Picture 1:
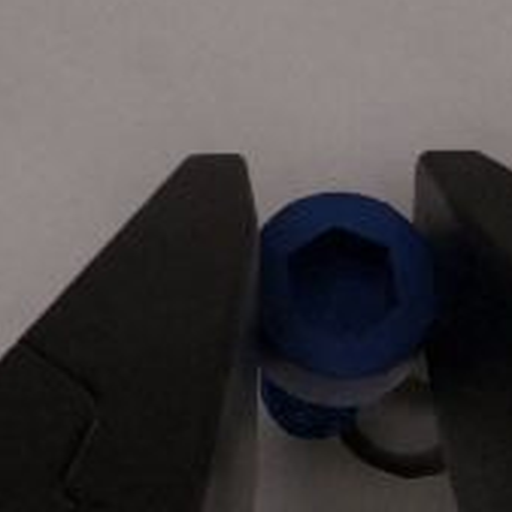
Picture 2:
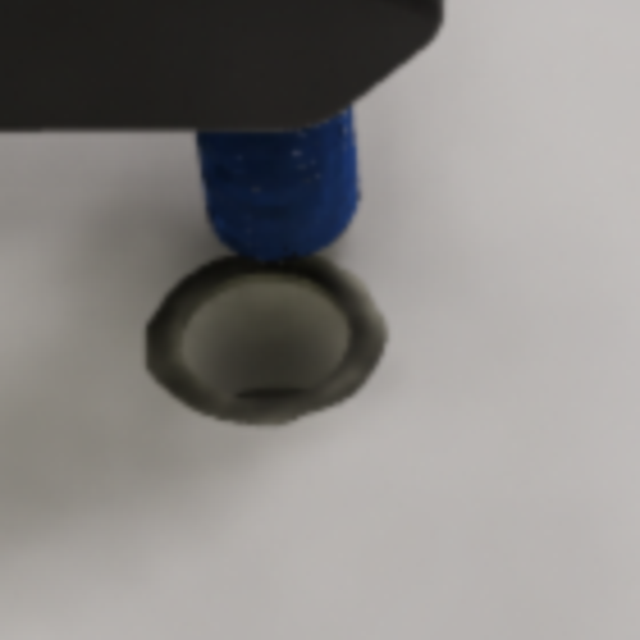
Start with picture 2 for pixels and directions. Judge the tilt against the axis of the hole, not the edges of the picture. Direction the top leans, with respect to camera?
Toward the camera.
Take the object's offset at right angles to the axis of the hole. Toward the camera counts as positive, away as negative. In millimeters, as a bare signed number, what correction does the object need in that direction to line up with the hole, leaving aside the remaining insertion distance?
7.3
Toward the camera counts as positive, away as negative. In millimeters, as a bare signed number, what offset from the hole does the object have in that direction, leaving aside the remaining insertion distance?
-7.3
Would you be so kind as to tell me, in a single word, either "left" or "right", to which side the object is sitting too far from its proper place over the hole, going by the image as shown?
right
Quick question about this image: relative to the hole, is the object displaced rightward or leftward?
It's displaced rightward.
